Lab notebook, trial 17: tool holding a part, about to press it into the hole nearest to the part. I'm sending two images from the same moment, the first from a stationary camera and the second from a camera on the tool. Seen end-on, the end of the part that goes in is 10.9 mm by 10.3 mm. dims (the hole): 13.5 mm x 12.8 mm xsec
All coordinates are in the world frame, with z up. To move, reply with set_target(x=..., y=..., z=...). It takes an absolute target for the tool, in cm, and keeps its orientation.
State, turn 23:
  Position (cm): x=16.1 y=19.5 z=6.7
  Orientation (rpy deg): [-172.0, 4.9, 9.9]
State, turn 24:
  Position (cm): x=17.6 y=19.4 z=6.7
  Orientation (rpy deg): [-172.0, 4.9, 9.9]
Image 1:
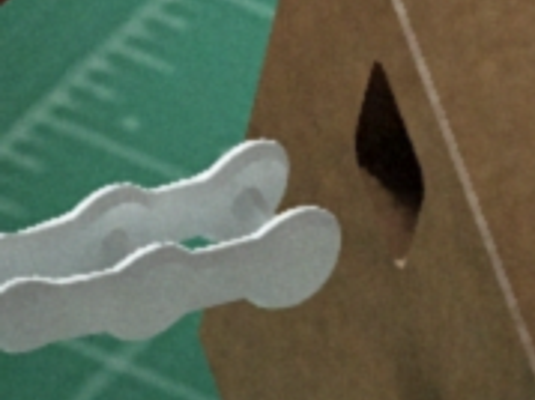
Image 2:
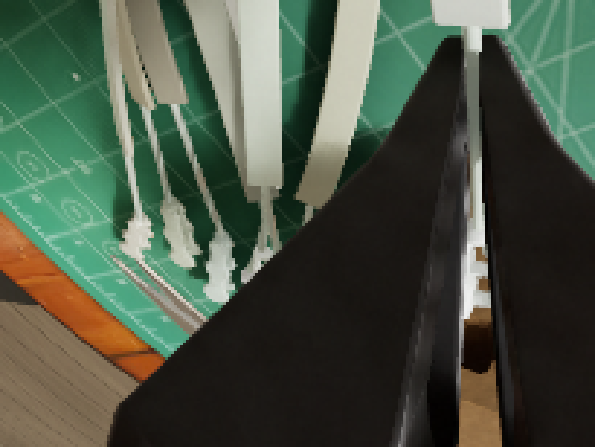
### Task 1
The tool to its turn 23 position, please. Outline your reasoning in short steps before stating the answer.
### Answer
Now at x=17.6 y=19.4 z=6.7
Move by x=-1.5 y=0.1 z=0.0
x: 17.6 - 1.5 = 16.1
y: 19.4 + 0.1 = 19.5
z: 6.7 + 0.0 = 6.7
So: set_target(x=16.1, y=19.5, z=6.7)
